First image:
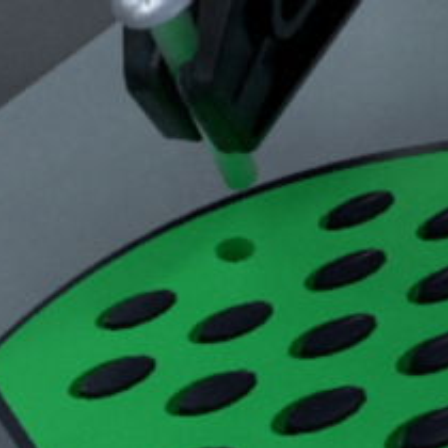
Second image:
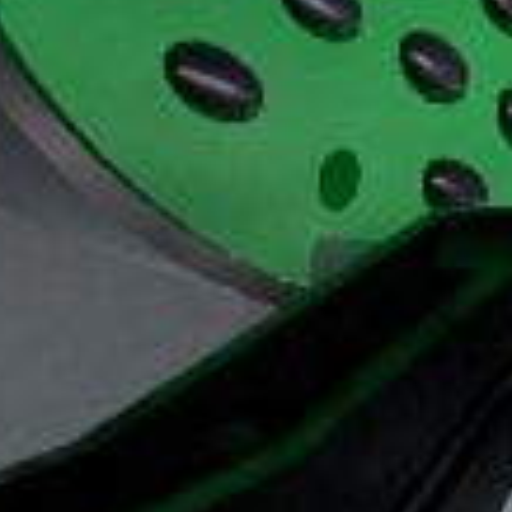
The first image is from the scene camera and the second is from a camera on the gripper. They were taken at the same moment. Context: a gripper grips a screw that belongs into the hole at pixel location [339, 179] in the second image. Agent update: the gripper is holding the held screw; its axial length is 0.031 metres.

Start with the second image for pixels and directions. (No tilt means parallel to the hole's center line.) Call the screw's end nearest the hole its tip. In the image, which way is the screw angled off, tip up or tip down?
Tip down
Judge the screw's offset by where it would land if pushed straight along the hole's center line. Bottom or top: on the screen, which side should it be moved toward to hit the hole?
top
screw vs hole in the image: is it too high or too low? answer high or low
low
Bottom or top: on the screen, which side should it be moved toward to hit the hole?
top
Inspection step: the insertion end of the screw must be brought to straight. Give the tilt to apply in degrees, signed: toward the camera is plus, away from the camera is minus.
-23°
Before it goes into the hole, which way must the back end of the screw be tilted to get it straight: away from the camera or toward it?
The back end must be tilted 23° toward the camera.
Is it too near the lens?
Yes
